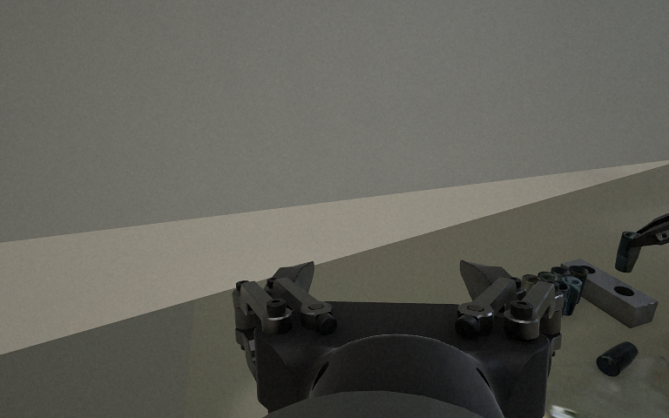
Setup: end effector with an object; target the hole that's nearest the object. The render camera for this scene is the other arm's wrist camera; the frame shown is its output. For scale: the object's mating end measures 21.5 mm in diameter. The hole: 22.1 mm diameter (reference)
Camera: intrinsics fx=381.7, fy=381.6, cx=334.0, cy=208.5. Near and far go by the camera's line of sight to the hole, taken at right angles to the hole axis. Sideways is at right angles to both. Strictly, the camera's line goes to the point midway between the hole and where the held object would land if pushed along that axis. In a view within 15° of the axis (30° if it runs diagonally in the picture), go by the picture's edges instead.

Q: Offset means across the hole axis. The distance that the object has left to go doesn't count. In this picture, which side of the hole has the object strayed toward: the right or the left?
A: It has strayed toward the left.
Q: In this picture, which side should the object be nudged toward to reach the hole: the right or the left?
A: It should be nudged toward the right.
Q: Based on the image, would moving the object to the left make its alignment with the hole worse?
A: Yes
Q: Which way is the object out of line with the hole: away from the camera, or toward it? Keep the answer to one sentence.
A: It is out of line away from the camera.
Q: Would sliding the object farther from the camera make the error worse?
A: Yes
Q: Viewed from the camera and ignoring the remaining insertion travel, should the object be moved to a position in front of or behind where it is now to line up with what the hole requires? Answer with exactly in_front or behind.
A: in_front
